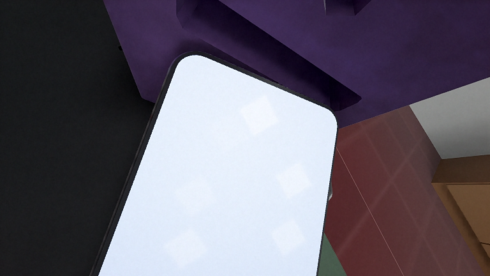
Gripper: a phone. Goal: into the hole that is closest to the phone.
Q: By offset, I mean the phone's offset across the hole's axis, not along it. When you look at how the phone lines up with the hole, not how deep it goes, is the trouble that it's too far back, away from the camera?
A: Yes
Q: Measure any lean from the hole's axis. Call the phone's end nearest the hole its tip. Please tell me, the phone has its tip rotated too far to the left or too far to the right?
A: Too far to the right.
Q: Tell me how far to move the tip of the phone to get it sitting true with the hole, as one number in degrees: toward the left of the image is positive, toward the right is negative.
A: 4°
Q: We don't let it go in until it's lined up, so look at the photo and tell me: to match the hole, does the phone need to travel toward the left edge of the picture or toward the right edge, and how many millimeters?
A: Toward the right edge, 3.2 mm
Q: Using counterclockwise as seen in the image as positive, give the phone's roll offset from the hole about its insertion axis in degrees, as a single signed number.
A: 5
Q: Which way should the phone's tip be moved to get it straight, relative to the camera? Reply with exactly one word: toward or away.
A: away
